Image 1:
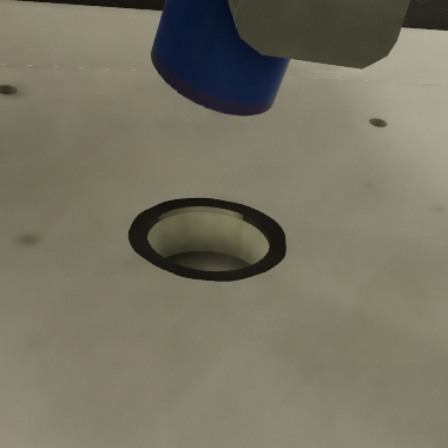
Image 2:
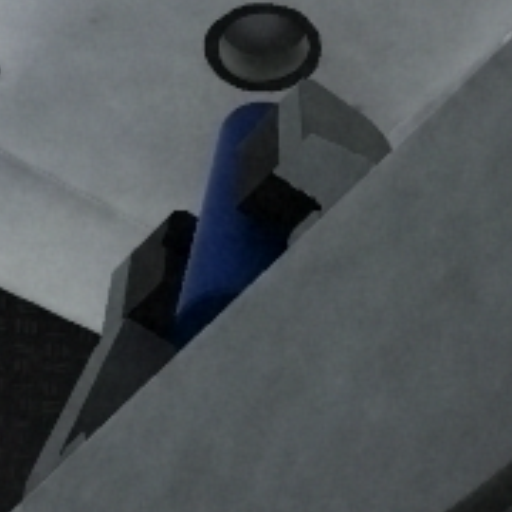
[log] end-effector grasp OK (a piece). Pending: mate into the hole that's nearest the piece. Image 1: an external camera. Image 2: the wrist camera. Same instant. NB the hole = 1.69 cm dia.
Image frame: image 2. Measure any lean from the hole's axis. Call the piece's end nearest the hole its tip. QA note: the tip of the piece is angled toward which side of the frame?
Right
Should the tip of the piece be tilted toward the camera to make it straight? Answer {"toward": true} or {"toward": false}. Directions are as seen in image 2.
{"toward": true}
